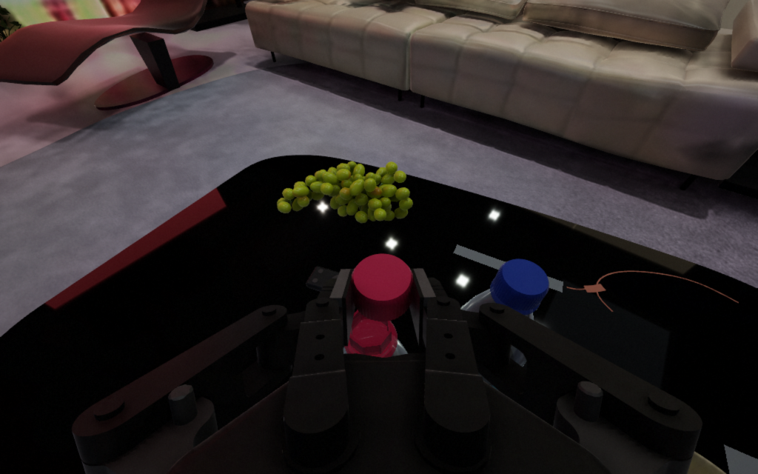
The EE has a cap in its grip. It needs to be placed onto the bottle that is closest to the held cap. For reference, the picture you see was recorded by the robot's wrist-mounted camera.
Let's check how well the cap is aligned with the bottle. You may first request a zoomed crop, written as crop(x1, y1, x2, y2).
crop(330, 260, 460, 390)
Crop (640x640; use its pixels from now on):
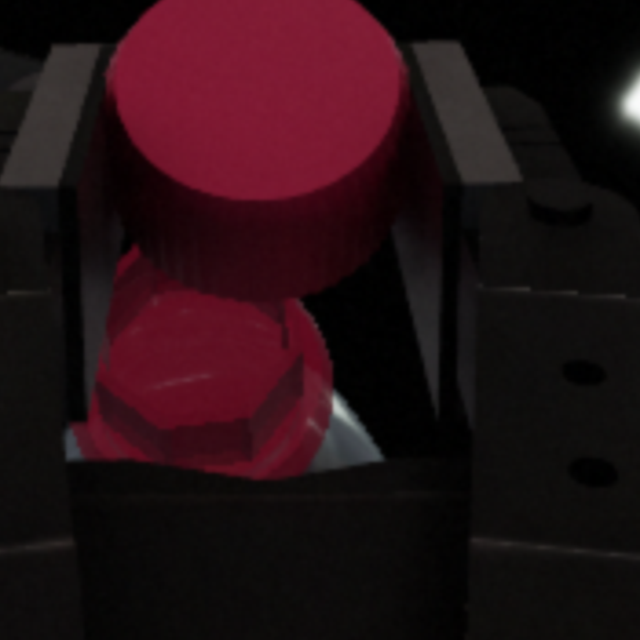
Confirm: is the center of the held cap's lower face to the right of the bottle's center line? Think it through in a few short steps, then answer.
Lower end at (257, 168), bottle at (193, 322)
Gap along the axis ≈ 22.7 mm
Pushed straight on, it lands at (260, 272)
Its miss has a component of 69.8 px right
Scale that way ≈ 8.84 px/mm
Offset = 69.8 / 8.84 = 7.9 mm
Answer: Yes
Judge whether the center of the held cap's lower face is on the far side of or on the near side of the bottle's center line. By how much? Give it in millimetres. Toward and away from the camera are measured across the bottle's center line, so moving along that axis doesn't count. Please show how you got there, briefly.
Lower end at (257, 168), bottle at (193, 322)
Gap along the axis ≈ 22.7 mm
Pushed straight on, it lands at (260, 272)
Its miss has a component of 44.6 px to the far side
Scale that way ≈ 8.16 px/mm
Offset = 44.6 / 8.16 = 5.5 mm
Answer: Far side, 5.5 mm
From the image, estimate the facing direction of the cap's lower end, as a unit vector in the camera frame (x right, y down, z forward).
[0.01, 0.69, 0.73]
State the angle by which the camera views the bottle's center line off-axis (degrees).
26°
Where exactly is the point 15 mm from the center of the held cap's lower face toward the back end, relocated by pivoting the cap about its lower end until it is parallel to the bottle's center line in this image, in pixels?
(255, 86)
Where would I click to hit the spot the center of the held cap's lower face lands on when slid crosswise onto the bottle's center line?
(183, 221)
